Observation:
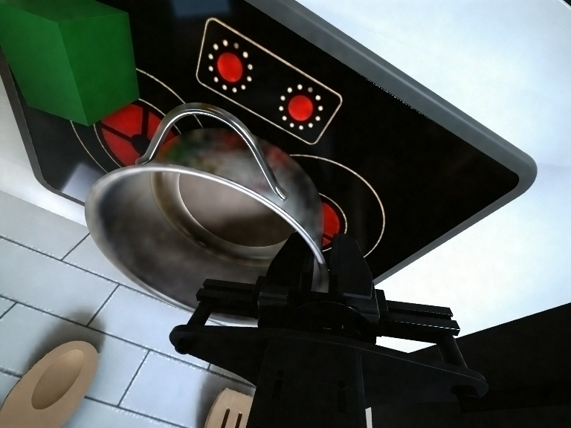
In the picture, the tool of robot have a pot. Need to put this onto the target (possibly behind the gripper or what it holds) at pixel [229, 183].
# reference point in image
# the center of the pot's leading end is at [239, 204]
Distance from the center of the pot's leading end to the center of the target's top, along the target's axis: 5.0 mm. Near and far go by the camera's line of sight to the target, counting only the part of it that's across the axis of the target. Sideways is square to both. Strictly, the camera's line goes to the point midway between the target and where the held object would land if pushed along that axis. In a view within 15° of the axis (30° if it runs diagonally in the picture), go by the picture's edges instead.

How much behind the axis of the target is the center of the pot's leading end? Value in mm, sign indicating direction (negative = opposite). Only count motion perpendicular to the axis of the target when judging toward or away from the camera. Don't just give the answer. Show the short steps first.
Leading end at [239, 204], target at [229, 183]
Gap along the axis ≈ 5.0 mm
Pushed straight on, it lands at [242, 199]
Its miss has a component of 7.9 px away from the viewer
Scale that way ≈ 1.1 px/mm
Offset = 7.9 / 1.1 = 7.2 mm
Answer: 7.2
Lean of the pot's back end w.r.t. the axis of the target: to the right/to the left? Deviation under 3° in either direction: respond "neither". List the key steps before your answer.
Leading end at [239, 204]
50 mm back along its center line: [209, 266]
If it were straight, that would be at [208, 266]
The difference has a component of 0.2 px to the right
At about 1.97 px/mm, that's 0.2 / 1.97 = 0.1 mm
Its back end leans asin(0.1 / 50) = 0° that way
Answer: neither
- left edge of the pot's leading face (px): [168, 166]
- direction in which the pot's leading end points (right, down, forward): [0.19, -0.66, 0.73]
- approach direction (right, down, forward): [0.19, -0.67, 0.72]
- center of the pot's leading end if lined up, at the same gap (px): [226, 188]
